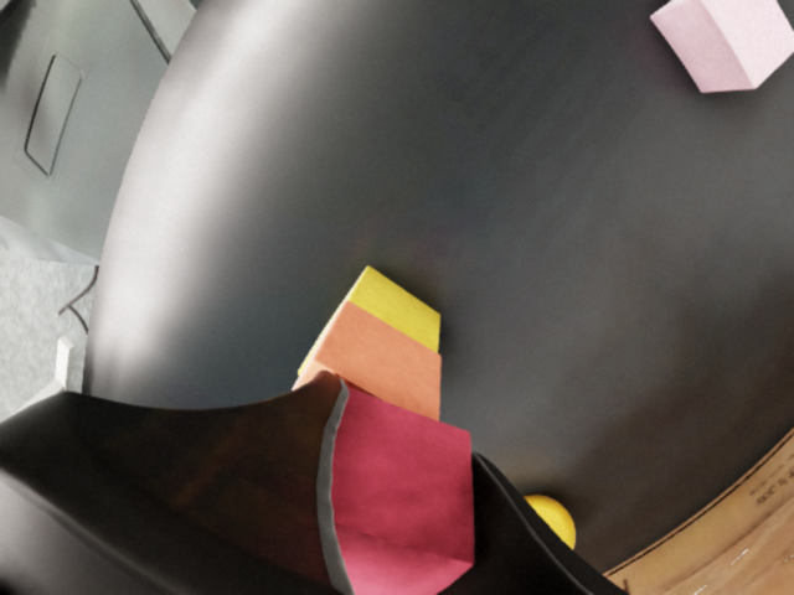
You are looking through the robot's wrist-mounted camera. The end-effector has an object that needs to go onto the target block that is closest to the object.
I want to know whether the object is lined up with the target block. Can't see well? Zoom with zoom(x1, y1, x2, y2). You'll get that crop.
zoom(230, 200, 600, 570)
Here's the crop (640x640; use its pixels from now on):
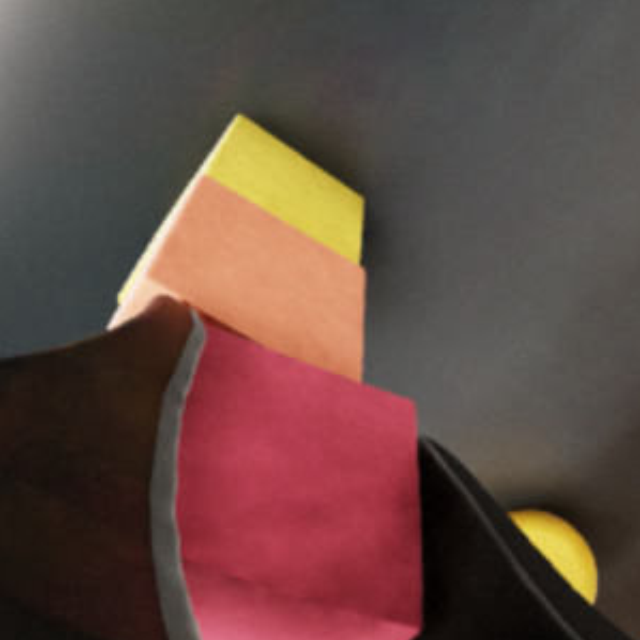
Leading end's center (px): (250, 438)
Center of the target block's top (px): (197, 415)
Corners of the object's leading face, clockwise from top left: (162, 302), (419, 399), (320, 538), (108, 462)
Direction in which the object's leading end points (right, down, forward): [0.12, -0.38, 0.92]
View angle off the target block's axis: 46°
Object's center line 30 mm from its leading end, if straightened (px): (208, 615)
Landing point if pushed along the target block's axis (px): (252, 426)
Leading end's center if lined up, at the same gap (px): (193, 426)
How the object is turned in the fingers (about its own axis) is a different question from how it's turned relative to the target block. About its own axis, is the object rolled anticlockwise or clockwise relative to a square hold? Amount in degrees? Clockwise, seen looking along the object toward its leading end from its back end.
Anticlockwise, 11°
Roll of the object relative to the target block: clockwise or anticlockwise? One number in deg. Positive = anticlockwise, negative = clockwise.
11
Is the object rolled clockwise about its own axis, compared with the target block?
No
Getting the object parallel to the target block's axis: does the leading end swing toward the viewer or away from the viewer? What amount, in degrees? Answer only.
Toward, 1°
